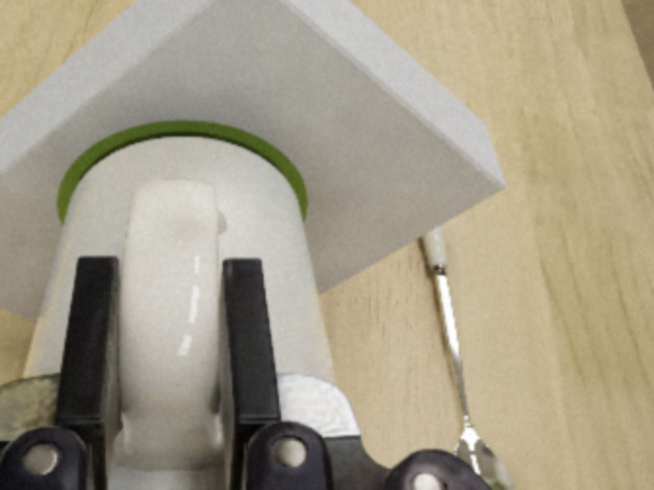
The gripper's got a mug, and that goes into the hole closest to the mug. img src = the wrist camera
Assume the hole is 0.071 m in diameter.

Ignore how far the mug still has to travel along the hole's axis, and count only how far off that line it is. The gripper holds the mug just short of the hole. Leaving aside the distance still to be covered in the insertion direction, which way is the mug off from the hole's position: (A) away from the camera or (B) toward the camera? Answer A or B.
B

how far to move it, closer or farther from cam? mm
farther, 16.4 mm

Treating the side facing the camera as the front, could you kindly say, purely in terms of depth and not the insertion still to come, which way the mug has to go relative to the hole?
Toward the back

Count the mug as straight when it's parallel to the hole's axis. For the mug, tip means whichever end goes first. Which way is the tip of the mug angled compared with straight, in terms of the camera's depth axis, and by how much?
Away from the camera, 3.9°

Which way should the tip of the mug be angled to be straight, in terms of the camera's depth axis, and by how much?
Toward the camera, 3.9°

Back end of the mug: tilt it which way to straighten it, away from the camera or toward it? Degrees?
Away from the camera, 3.9°
